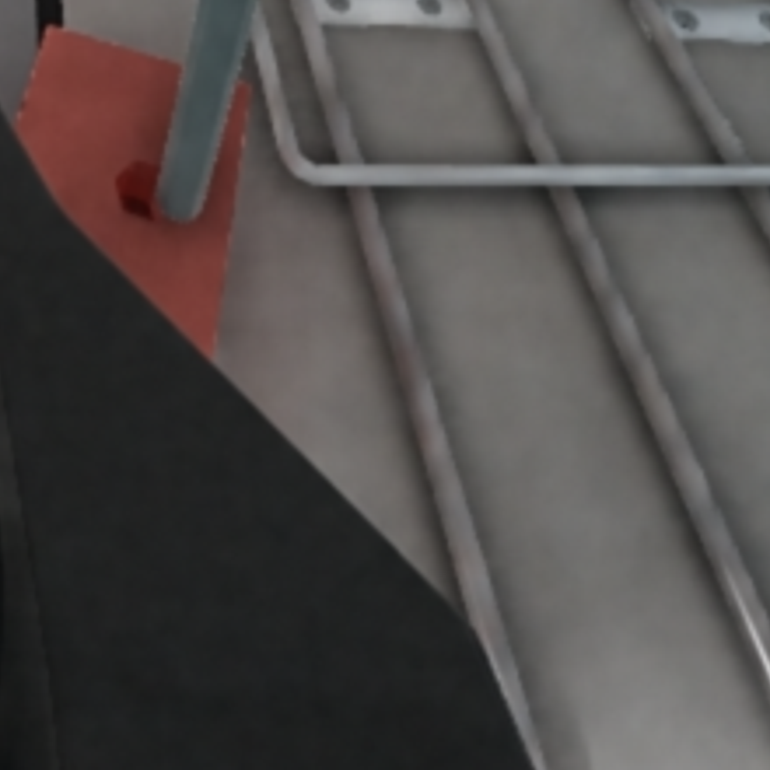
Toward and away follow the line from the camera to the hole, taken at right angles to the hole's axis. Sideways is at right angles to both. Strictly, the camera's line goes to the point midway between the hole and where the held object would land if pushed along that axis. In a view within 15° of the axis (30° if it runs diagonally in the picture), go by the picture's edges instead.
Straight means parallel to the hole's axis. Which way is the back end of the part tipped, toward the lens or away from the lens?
Away from the lens

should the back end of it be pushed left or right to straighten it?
right

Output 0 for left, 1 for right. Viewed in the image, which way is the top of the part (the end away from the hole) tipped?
0

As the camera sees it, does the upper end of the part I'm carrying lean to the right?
No

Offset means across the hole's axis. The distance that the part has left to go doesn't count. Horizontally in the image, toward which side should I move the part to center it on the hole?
The left.

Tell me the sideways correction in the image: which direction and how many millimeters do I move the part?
Left, 6.5 mm

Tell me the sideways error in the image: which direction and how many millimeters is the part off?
Right, 6.5 mm
